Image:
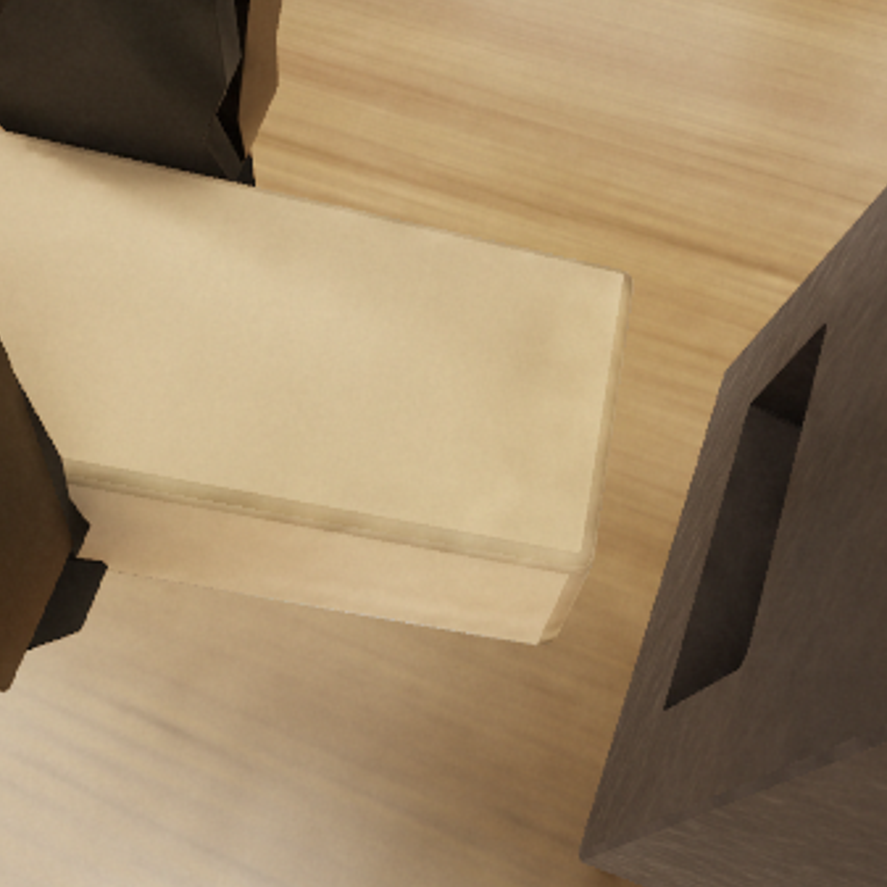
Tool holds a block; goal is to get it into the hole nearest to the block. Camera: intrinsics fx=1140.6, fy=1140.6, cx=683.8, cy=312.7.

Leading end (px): [605, 451]
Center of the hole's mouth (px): [747, 510]
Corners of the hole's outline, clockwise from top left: [828, 319], [744, 664], [661, 715], [750, 401]
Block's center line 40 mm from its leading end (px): [112, 349]
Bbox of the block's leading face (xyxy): [566, 268, 640, 653]
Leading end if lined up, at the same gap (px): [603, 445]
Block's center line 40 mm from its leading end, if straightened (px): [149, 244]
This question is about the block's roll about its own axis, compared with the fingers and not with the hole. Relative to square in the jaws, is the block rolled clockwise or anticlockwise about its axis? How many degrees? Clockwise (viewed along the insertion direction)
Anticlockwise, 6.0°
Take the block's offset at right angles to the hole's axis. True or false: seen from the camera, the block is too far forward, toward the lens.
True
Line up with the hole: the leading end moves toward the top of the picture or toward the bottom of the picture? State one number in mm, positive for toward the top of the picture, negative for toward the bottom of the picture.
0
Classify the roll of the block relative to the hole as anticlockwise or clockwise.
Anticlockwise
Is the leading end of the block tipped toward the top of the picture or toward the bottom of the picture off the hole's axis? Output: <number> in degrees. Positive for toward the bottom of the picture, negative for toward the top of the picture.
-12.6
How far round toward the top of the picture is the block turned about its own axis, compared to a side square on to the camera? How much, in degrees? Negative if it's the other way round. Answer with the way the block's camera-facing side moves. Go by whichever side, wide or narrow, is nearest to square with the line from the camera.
35.2
